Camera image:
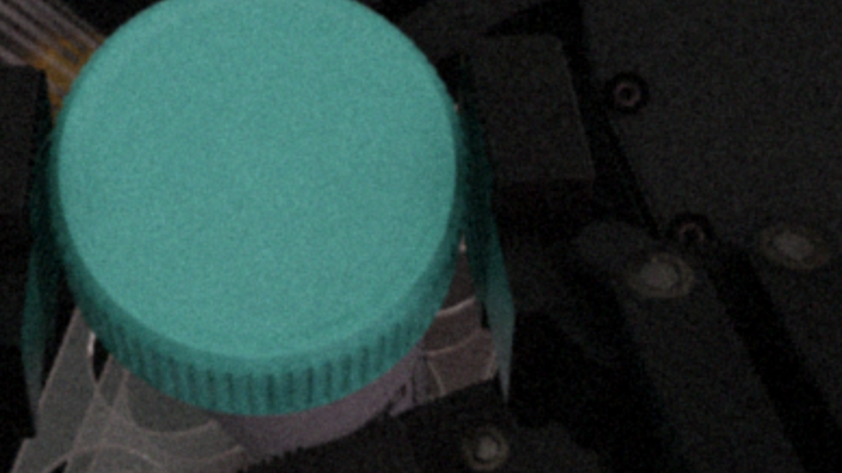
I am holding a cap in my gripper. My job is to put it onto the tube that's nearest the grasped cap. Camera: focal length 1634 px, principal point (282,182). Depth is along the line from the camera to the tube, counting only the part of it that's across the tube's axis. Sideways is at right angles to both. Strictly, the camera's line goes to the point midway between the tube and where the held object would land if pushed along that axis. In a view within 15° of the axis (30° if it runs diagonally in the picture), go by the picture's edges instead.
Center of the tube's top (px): (276,271)
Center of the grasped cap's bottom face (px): (259,217)
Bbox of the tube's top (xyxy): [133, 135, 421, 416]
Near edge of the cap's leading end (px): (330,403)
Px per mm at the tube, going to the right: 10.4
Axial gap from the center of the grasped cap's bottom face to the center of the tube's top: 1.9 cm
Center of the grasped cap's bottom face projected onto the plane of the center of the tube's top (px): (279,270)
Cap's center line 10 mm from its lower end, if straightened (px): (246,182)
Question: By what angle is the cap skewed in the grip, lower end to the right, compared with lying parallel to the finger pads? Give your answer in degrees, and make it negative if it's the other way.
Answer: 1
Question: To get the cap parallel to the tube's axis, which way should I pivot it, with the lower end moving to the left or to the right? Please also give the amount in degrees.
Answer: 5° right
